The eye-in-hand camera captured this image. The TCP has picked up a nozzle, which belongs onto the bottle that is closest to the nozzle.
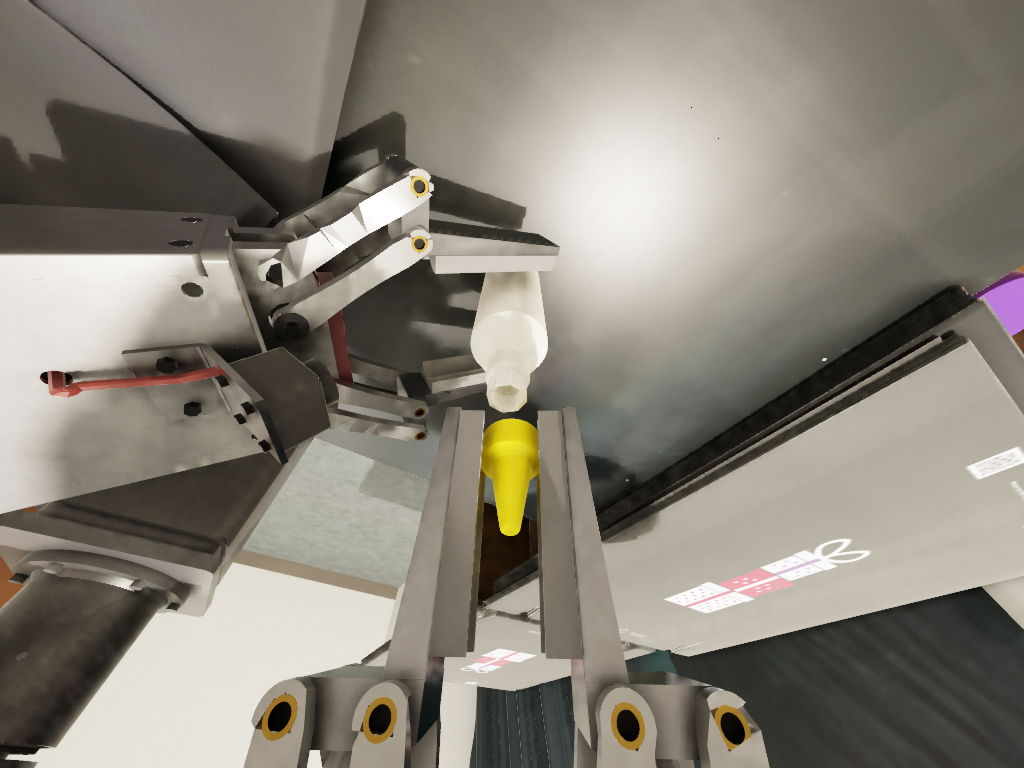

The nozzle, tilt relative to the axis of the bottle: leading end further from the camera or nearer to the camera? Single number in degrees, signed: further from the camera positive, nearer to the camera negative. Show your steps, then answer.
Leading end at [511, 439]
30 mm back along its center line: [510, 517]
If it were straight, that would be at [509, 522]
The difference has a component of 4.3 px nearer to the camera
At about 1.91 px/mm, that's 4.3 / 1.91 = 2.3 mm
Its tail end leans asin(2.3 / 30) = 4° that way, so its leading end points further from the camera
Answer: 4
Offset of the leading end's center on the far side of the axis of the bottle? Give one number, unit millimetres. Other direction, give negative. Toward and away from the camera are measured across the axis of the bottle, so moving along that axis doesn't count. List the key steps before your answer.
Leading end at [511, 439], bottle at [506, 397]
Gap along the axis ≈ 16.1 mm
Pushed straight on, it lands at [512, 407]
Its miss has a component of 9.8 px further from the camera
Scale that way ≈ 1.96 px/mm
Offset = 9.8 / 1.96 = 5.0 mm
Answer: 5.0
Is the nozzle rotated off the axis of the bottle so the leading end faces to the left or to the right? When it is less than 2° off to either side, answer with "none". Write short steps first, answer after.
Leading end at [511, 439]
30 mm back along its center line: [510, 517]
If it were straight, that would be at [509, 522]
The difference has a component of 0.1 px to the right
At about 3.67 px/mm, that's 0.1 / 3.67 = 0.0 mm
Its tail end leans asin(0.0 / 30) = 0° that way
Answer: none
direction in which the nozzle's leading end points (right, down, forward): [0.01, -0.56, 0.83]
